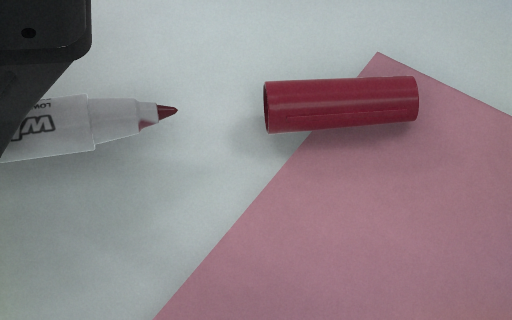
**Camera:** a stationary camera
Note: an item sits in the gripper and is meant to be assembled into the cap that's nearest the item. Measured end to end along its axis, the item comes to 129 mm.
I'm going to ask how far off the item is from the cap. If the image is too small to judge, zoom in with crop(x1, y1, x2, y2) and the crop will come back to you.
crop(80, 0, 330, 250)
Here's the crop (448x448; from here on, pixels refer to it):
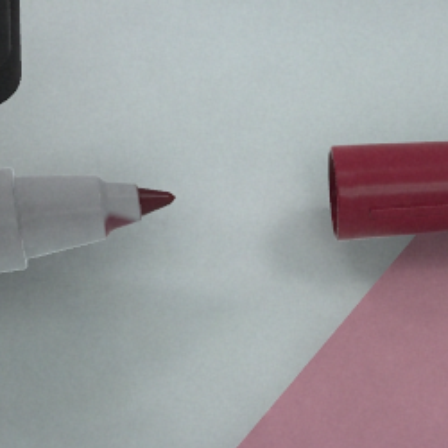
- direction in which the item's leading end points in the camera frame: [0.98, -0.14, 0.14]
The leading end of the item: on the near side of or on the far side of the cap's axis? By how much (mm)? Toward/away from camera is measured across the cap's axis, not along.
Can't tell exactly from this view: probably between 13.0 mm to the near side and 2.0 mm to the far side. A closer look or another angle would help.
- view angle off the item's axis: 87°
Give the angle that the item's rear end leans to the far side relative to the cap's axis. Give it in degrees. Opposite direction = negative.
-5
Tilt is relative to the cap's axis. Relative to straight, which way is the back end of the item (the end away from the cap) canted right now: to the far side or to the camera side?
Camera side
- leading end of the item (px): (176, 197)
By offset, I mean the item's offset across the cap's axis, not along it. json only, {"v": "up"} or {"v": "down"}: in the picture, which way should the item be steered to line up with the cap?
{"v": "down"}
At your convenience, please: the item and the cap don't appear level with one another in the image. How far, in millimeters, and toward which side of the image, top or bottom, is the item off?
Toward the top, 1.0 mm
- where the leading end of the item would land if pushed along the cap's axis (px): (333, 187)
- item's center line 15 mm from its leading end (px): (83, 209)
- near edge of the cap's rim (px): (336, 193)
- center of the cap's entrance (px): (333, 193)
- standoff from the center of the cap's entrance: 25.5 mm
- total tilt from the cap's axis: 6°
